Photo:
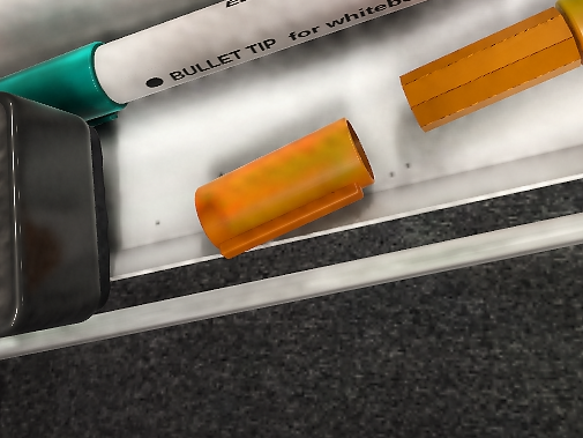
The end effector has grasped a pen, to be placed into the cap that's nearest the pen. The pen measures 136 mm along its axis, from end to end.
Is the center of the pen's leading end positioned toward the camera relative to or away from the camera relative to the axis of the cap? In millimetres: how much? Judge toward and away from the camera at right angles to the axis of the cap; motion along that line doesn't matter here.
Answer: Unclear from this view: somewhere between 8 mm toward and 5 mm away. A closer look or another angle would help.

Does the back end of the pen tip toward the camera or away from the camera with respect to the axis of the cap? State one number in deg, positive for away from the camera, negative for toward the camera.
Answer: -6

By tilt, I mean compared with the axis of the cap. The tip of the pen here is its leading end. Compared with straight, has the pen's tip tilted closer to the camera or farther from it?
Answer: Farther from the camera.

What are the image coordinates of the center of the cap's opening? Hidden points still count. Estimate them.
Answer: x=360, y=149

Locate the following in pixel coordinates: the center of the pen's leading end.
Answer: x=412, y=104

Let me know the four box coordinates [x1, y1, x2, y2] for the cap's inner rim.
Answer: [346, 119, 374, 179]

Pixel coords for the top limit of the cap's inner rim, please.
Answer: x=346, y=119

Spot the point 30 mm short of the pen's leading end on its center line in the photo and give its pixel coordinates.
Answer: x=541, y=47

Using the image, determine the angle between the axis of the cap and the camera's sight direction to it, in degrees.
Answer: 85°

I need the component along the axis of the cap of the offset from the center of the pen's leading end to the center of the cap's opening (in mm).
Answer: 15 mm

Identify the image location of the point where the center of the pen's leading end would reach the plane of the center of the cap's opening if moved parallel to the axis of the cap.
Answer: x=352, y=131

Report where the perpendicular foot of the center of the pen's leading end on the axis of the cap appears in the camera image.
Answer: x=420, y=122

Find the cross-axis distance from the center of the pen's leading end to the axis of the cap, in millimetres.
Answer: 5 mm
